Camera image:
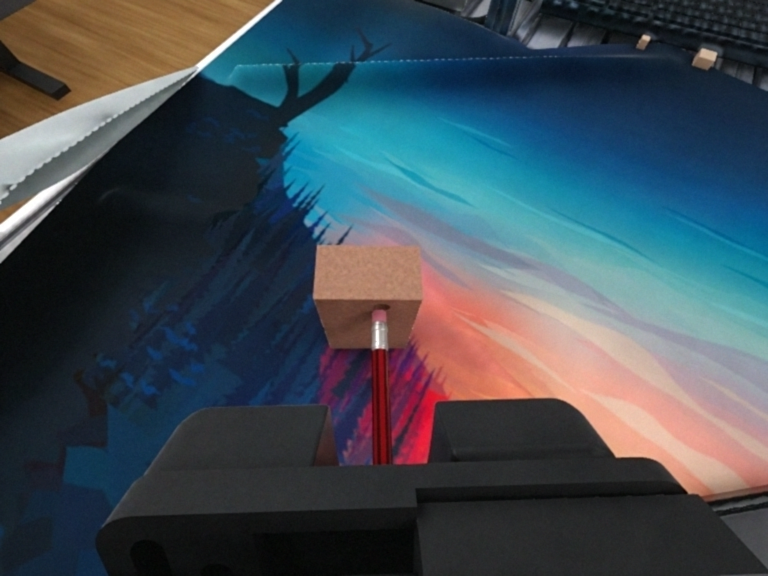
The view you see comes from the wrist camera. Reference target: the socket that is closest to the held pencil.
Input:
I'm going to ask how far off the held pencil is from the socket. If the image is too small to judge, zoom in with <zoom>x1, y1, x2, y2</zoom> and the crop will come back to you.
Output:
<zoom>330, 260, 430, 360</zoom>
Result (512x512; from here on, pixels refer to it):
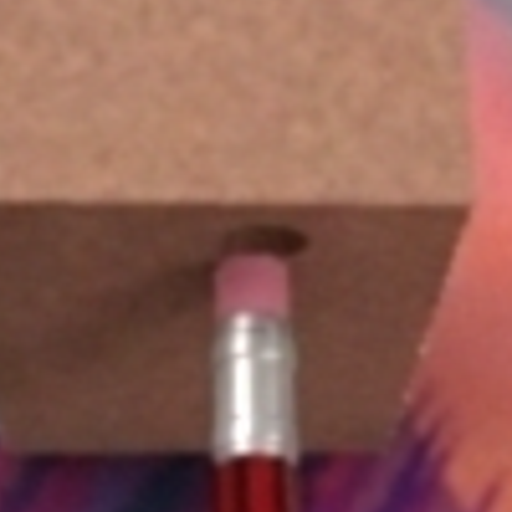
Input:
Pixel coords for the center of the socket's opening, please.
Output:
(264, 242)
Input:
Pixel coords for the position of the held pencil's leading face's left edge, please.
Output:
(216, 267)
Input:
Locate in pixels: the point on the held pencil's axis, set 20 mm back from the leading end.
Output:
(255, 447)
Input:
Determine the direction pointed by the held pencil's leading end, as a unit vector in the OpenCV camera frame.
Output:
[-0.03, -0.85, 0.53]
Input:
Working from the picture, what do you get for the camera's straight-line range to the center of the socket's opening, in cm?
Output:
18.5 cm
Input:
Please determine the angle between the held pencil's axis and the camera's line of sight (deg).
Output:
62 degrees
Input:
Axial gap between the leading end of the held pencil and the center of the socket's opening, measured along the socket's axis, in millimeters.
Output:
0.7 mm
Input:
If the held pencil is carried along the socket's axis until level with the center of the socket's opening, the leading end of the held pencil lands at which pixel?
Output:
(251, 260)
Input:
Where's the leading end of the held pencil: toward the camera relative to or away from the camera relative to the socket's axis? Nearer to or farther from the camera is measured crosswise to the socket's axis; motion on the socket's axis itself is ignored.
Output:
Away
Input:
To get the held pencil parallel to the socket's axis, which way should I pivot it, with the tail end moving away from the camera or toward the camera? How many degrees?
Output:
Away, 7 degrees
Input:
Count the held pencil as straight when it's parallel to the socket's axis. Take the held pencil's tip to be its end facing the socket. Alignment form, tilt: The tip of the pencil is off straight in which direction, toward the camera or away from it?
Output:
The tip is off straight by 7° away from the camera.
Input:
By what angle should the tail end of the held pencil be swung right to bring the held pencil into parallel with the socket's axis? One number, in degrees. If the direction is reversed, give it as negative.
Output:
-1
